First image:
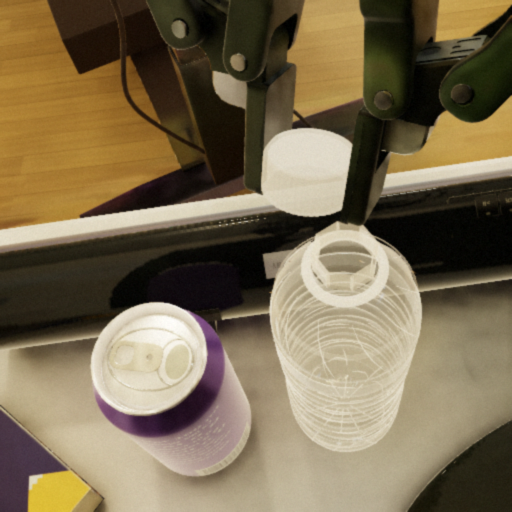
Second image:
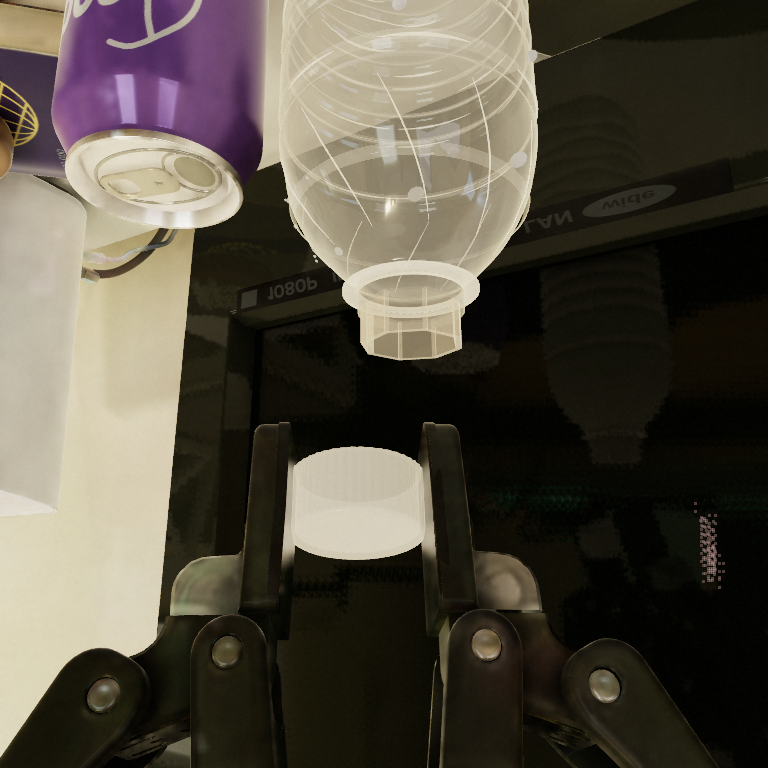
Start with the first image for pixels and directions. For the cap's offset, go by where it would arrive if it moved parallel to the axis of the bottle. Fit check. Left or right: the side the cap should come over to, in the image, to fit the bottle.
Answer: Right

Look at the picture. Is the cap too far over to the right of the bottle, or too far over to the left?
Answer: left

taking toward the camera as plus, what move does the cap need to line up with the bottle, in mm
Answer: +5 mm

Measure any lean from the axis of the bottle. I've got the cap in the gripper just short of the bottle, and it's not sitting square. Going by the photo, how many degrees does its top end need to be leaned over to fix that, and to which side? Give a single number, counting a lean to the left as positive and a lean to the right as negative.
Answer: 7.7°

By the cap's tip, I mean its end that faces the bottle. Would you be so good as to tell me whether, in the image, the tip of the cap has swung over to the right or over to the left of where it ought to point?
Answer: It has swung 7.7° over to the left.

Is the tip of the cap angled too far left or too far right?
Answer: Too far left

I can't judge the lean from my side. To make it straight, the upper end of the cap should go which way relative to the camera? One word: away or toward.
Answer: toward
